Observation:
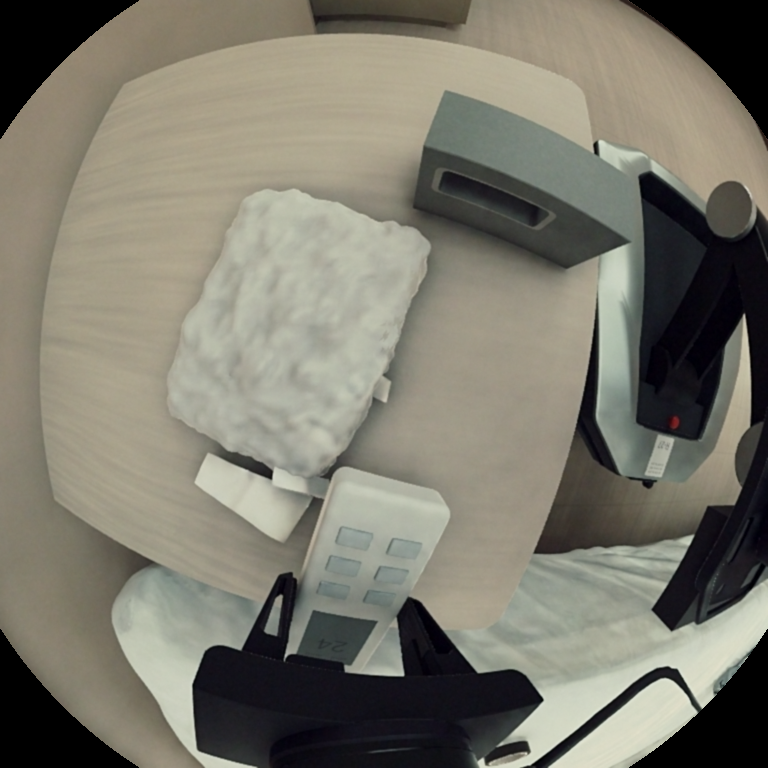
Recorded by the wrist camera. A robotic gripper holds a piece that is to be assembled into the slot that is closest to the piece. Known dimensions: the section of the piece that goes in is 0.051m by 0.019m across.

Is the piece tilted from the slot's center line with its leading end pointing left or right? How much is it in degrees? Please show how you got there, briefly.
Leading end at (395, 486)
50 mm back along its center line: (358, 573)
If it were straight, that would be at (362, 572)
The difference has a component of 3.5 px left
At about 2.1 px/mm, that's 3.5 / 2.1 = 1.7 mm
Its rear end leans asin(1.7 / 50) = 2° that way, so its leading end points right
So: Right, 2°

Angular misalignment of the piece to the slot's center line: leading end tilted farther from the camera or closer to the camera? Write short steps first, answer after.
If it were straight, the piece would be seen about 113° from end-on
It's seen about 112° from end-on
Its rear end leans 113 - 112 = 1° closer to the camera, so its leading end points farther from the camera
So: Farther

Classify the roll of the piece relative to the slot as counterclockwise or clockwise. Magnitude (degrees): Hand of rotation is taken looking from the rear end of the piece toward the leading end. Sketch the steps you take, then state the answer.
Across its leading end, its midline runs from (341, 471) to (445, 498)
Matched to the slot, that would run from (342, 468) to (447, 501)
So it's rolled about 8° clockwise
So: Clockwise, 8°

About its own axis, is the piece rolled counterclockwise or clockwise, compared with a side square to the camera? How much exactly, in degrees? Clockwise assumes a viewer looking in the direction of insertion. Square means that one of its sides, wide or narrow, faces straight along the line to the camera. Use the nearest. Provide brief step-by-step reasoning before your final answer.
Across its leading end, its midline runs from (341, 471) to (445, 498)
Square to the camera, that would run from (344, 465) to (448, 505)
So it's rolled about 19° clockwise
So: Clockwise, 19°

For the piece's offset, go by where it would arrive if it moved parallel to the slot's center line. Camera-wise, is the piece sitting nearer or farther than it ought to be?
nearer
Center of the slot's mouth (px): (493, 199)
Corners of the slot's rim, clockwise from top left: (443, 169), (551, 213), (533, 228), (437, 190)
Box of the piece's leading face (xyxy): [341, 463, 451, 508]
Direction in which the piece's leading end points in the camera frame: [0.34, -0.94, -0.09]
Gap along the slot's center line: 136.2 mm
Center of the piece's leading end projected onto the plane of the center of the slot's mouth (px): (490, 182)
